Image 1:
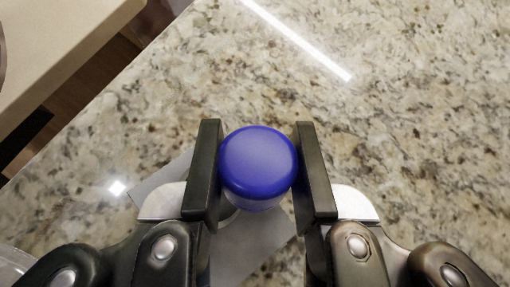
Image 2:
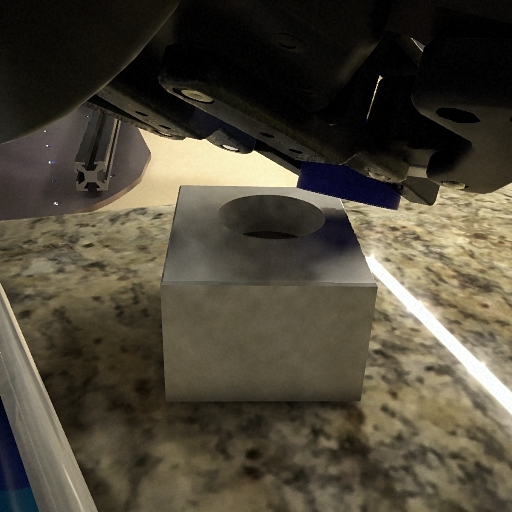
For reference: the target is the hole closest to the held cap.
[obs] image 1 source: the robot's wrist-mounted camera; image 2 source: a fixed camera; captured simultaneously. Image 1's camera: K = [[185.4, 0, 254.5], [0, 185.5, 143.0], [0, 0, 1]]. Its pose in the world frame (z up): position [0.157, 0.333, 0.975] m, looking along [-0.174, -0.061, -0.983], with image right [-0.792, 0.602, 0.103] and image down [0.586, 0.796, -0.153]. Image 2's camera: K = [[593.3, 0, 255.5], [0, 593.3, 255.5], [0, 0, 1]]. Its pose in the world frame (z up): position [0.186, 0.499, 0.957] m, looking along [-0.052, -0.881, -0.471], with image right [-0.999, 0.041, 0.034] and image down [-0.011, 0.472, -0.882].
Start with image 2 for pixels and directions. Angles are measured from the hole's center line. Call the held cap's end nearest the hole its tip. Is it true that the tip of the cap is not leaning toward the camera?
No

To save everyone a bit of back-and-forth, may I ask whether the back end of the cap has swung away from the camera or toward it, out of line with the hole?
Away

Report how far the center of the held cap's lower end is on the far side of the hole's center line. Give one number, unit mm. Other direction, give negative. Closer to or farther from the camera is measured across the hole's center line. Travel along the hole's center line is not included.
-3.3

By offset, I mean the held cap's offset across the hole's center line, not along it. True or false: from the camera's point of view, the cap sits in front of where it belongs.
True

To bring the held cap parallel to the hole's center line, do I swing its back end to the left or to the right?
left

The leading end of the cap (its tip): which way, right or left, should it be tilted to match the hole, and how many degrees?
Right, 9°
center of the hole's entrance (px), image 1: (210, 194)
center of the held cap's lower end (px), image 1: (255, 178)
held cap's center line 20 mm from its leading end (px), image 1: (257, 157)
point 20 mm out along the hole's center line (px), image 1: (203, 200)
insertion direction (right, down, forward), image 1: [-0.10, 0.15, 0.98]
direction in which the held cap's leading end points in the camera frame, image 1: [-0.05, 0.54, 0.84]
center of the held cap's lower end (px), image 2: (346, 199)
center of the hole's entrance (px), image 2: (271, 215)
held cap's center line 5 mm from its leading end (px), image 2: (350, 182)
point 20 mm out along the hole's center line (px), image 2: (274, 151)
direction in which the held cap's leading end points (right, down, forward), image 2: [-0.22, 0.97, 0.11]
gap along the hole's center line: 8.3 mm
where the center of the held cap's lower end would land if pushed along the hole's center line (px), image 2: (343, 225)
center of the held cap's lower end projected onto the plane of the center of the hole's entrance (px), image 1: (253, 177)

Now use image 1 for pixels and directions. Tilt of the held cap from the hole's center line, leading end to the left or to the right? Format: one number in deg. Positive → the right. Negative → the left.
3
